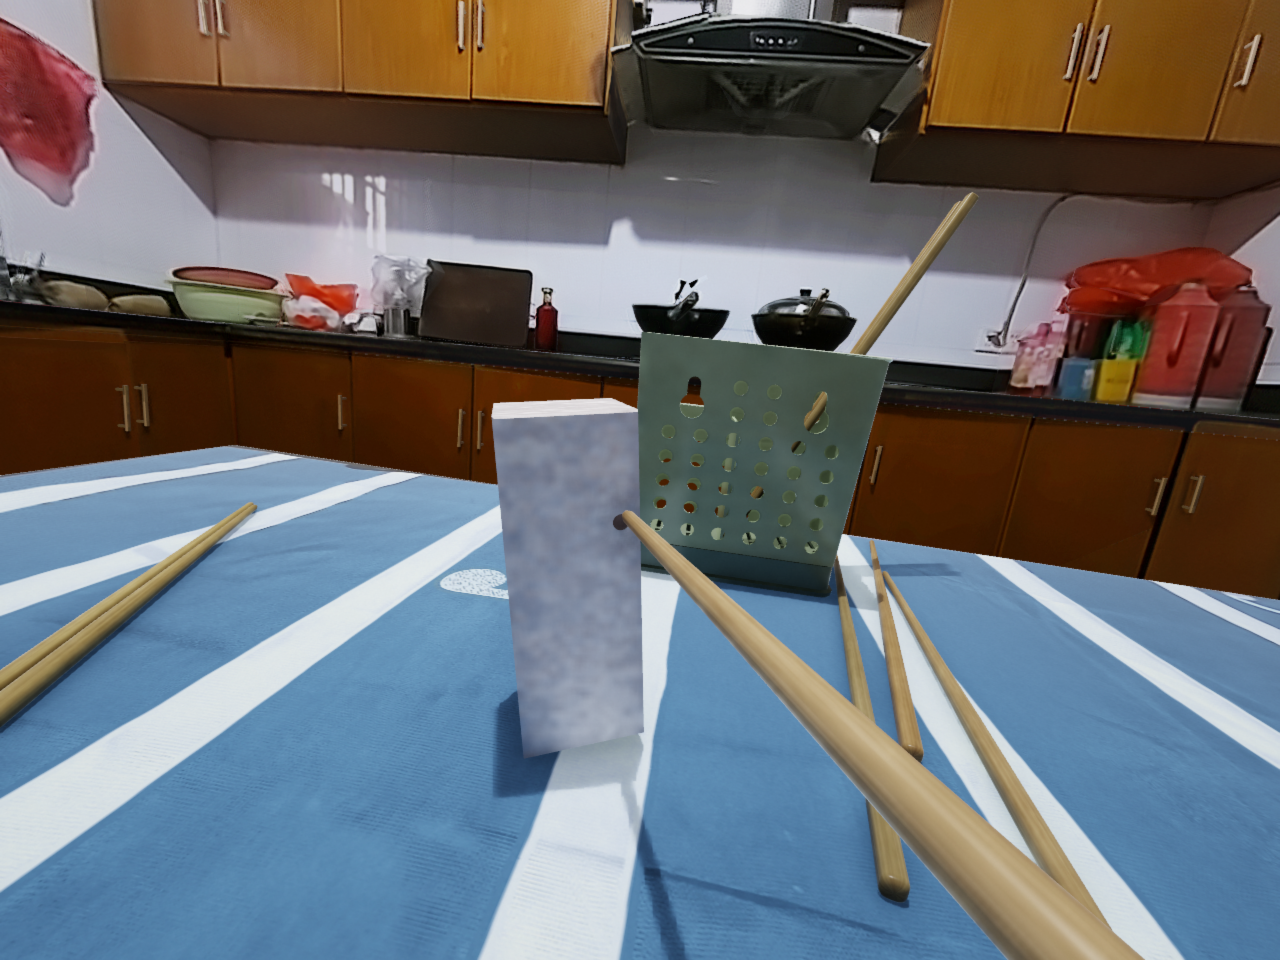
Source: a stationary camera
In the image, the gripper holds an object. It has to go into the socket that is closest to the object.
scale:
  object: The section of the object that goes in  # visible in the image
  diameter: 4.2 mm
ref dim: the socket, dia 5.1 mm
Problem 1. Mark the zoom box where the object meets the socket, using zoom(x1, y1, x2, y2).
zoom(580, 470, 680, 570)
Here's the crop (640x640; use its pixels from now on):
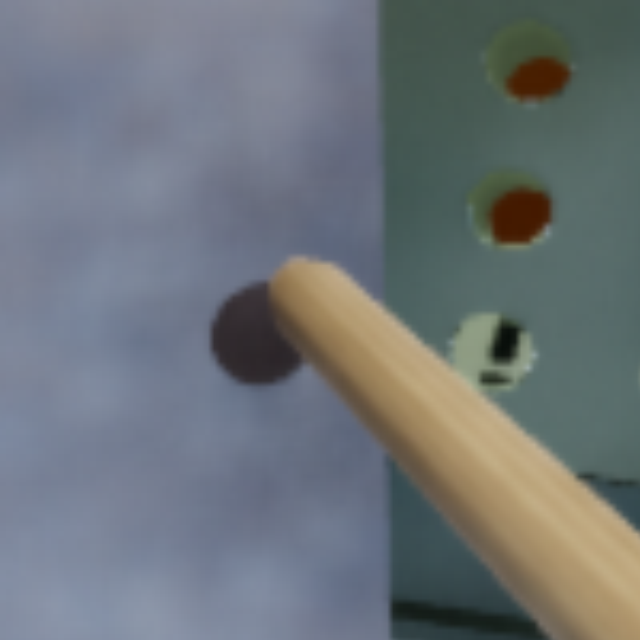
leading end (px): (297, 287)
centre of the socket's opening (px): (263, 334)
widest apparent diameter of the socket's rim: 110 px
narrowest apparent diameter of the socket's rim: 100 px
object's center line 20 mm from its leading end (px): (420, 410)
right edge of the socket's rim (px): (316, 329)
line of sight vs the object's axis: 20.2°
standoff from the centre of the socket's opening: 0.3 cm
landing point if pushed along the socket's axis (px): (283, 269)
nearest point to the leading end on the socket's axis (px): (277, 353)

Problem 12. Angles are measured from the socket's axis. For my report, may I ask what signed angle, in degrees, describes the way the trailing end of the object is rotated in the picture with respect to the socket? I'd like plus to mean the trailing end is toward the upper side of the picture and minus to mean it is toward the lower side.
+3.7°

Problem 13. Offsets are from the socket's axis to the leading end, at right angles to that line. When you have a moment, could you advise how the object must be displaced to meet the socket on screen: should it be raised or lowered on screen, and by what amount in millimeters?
Lowered, 3 mm

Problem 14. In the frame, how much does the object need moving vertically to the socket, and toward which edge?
3 mm, toward the bottom edge

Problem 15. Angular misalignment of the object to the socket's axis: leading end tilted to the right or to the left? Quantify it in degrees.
left, 0.6°
